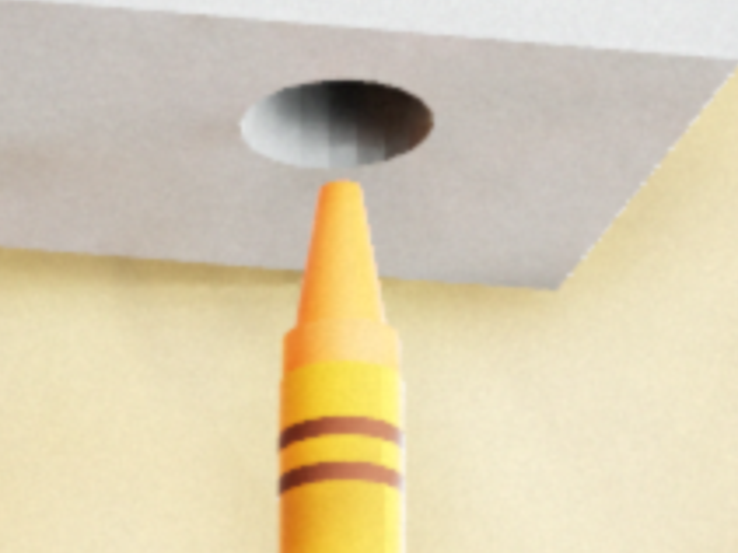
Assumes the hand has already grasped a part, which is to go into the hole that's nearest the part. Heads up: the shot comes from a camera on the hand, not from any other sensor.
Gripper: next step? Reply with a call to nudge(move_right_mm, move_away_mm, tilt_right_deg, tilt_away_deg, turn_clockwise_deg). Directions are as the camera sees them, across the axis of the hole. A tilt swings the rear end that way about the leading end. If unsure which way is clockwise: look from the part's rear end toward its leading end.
nudge(-0.3, 1.6, -1, -1, 0)
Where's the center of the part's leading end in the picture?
x=339, y=184
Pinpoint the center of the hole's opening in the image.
x=336, y=125
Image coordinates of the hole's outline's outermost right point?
x=434, y=122
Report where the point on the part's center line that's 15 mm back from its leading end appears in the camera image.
x=340, y=398
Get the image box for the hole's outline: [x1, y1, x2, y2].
[240, 79, 433, 168]
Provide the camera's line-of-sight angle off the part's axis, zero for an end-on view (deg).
65
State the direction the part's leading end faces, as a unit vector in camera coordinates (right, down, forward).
[0.04, -0.97, 0.23]
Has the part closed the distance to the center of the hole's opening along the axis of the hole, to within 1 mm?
no
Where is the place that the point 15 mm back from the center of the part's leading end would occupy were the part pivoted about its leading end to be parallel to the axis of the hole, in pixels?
x=337, y=397
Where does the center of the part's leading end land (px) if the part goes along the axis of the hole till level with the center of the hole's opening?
x=340, y=114
